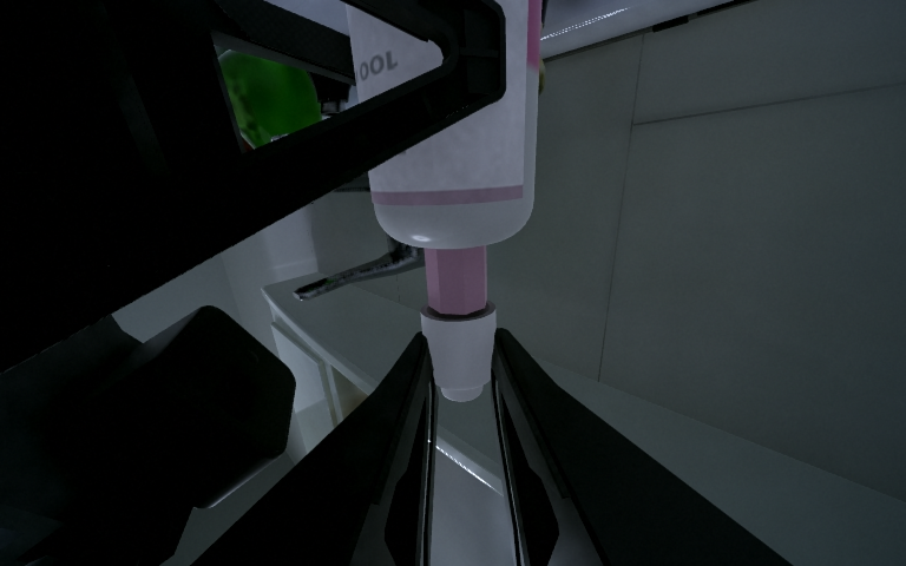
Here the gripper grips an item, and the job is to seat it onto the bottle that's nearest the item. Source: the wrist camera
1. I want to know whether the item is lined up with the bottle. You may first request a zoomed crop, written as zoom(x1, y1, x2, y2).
zoom(370, 270, 540, 440)
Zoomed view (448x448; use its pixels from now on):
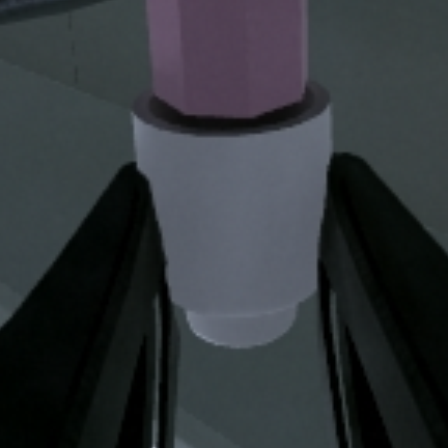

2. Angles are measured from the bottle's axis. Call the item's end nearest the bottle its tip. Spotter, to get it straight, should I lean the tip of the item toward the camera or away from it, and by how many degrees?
Toward the camera, 5°

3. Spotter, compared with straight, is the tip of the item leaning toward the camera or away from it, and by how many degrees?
Away from the camera, 5°

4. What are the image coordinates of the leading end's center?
[231, 99]

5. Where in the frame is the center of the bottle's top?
[232, 85]

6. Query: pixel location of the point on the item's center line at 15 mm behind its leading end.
[236, 213]

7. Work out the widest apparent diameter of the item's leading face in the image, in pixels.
199 px

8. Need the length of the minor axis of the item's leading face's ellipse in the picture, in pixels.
66 px

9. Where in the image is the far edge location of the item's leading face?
[229, 69]

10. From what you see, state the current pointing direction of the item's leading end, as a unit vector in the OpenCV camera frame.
[-0.05, -0.97, -0.25]

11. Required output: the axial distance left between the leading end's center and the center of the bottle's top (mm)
1.8 mm

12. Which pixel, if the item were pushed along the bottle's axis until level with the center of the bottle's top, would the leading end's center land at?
[230, 85]
